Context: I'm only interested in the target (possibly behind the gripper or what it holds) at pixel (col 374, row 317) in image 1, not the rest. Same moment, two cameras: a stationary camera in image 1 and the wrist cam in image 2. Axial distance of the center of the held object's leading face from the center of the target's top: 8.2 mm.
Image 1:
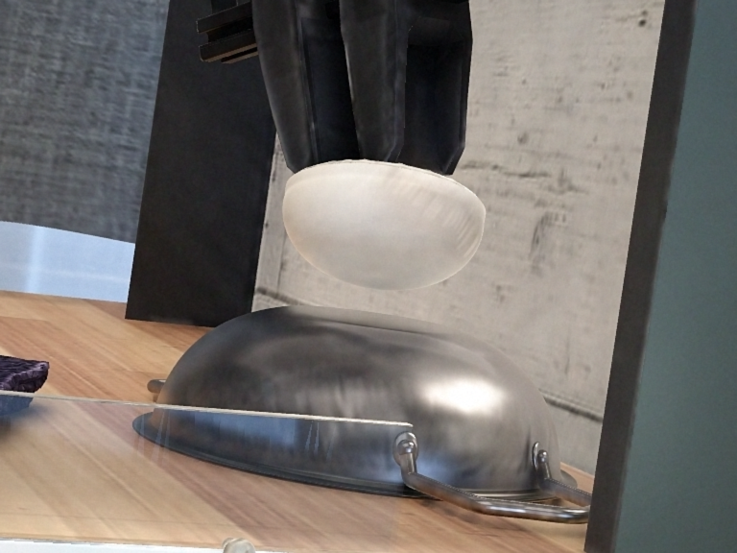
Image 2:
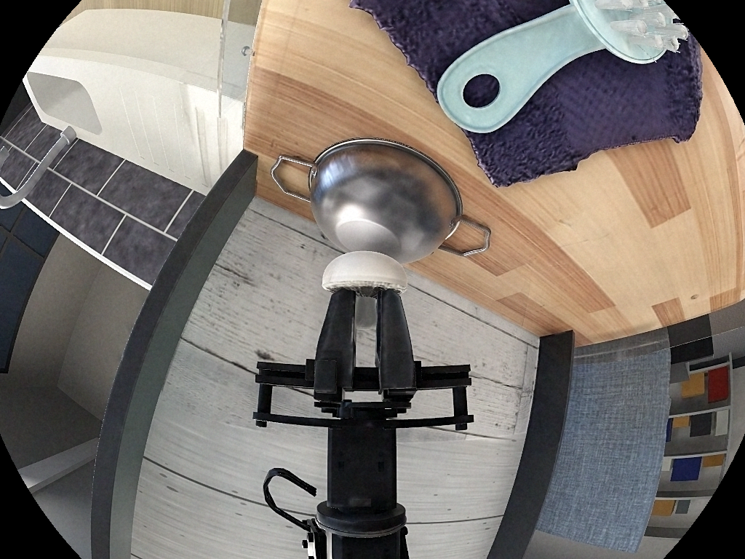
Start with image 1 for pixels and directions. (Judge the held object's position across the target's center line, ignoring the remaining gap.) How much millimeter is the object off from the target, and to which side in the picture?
1 mm to the left

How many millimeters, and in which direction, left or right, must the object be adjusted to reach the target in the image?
1 mm, right

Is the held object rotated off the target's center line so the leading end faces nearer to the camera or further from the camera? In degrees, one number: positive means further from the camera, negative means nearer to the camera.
-19

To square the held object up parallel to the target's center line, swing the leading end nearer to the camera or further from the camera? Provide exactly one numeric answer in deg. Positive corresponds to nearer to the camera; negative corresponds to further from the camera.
-19

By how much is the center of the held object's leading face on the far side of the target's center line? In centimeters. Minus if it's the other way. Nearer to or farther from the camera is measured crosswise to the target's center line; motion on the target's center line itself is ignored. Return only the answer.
+0.1
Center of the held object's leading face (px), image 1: [372, 279]
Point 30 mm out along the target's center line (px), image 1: [393, 182]
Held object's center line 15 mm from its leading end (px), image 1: [382, 215]
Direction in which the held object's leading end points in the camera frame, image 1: [-0.15, 0.95, -0.28]
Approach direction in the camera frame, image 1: [-0.14, 0.99, 0.06]
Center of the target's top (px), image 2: [368, 242]
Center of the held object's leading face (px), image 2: [367, 255]
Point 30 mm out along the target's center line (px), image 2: [351, 289]
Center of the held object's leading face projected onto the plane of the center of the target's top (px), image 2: [371, 243]
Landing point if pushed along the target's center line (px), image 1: [367, 316]

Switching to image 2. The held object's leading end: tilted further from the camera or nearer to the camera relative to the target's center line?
Nearer
